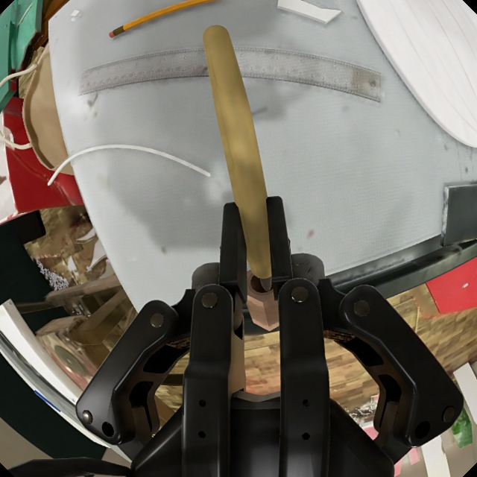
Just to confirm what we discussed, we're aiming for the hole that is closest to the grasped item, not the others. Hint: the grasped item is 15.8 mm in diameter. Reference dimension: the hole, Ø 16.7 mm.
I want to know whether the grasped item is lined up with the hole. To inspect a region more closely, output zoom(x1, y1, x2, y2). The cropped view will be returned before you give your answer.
zoom(200, 220, 330, 350)
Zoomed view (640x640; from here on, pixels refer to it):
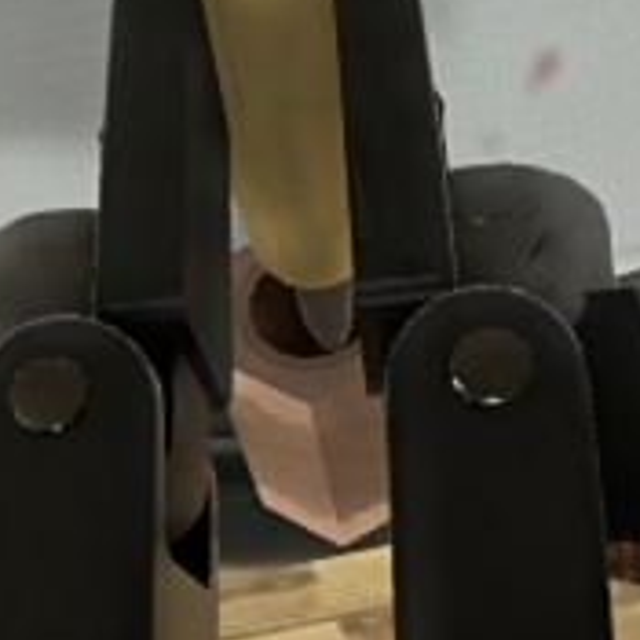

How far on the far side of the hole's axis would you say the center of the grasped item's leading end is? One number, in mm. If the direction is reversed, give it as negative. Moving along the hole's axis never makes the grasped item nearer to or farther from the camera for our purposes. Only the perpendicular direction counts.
-8.2

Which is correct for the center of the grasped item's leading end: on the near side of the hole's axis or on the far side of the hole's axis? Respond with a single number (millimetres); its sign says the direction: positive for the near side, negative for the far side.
+8.2

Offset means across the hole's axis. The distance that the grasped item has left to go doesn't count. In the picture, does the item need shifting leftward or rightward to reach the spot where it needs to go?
It needs shifting leftward.

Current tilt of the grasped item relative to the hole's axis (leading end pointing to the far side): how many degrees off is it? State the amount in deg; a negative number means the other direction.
-4.5
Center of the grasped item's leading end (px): (332, 338)
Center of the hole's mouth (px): (311, 302)
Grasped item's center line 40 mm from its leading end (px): (291, 105)
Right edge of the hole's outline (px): (374, 289)
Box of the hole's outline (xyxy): [249, 249, 375, 358]
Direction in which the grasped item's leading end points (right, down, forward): [0.19, 0.73, 0.65]
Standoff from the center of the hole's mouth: 3.6 mm
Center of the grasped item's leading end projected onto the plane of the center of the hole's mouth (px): (334, 353)
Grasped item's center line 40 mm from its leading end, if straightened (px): (292, 129)
